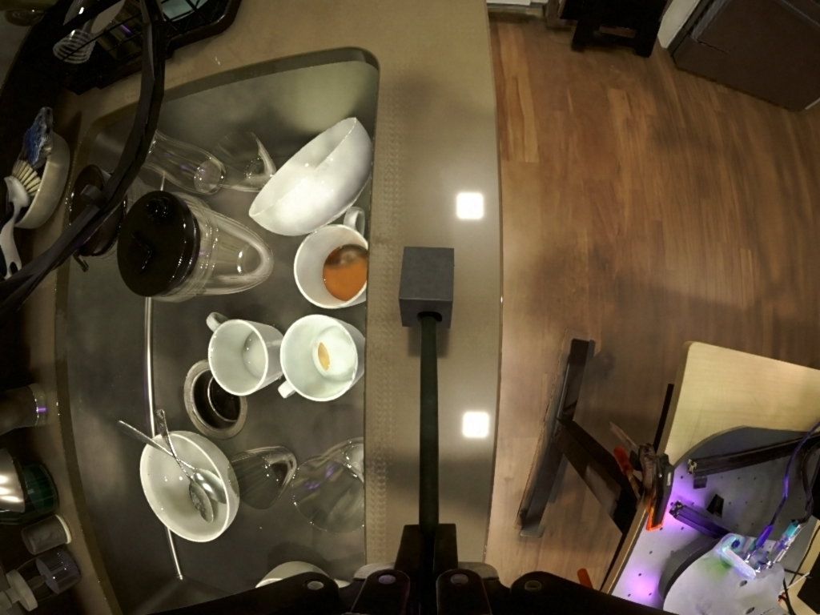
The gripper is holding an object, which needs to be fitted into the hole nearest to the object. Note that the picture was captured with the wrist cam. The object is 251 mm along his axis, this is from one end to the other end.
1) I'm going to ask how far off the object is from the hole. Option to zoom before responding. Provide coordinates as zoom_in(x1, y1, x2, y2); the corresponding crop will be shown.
zoom_in(390, 280, 490, 380)
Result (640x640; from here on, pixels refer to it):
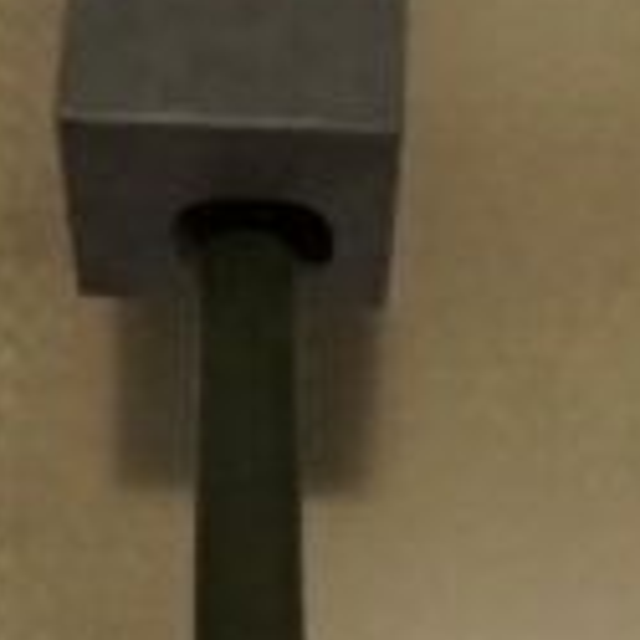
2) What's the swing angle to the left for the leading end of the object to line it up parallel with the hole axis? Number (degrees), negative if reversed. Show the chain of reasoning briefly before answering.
Leading end at [246, 254]
30 mm back along its center line: [249, 579]
If it were straight, that would be at [223, 617]
The difference has a component of 23.1 px to the right
At about 14.1 px/mm, that's 23.1 / 14.1 = 1.6 mm
Its rear end leans asin(1.6 / 30) = 3° that way, so its leading end points to the left
Final answer: -3
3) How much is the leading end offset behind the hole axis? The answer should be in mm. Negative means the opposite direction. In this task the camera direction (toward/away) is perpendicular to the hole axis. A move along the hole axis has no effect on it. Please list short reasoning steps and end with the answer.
Leading end at [246, 254], hole at [252, 241]
Gap along the axis ≈ 2.9 mm
Pushed straight in, it lands at [248, 222]
Its miss has a component of 18.9 px toward the viewer
Scale that way ≈ 6.28 px/mm
Offset = 18.9 / 6.28 = 3.0 mm
Final answer: -3.0
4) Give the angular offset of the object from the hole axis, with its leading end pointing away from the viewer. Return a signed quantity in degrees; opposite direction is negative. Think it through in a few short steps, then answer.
If it were straight, the object would be seen about 61° from end-on
It's seen about 49° from end-on
Its rear end leans 61 - 49 = 12° toward the viewer, so its leading end points away from the viewer
Final answer: +12
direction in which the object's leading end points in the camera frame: [0.02, -0.73, 0.68]
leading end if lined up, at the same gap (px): [250, 273]
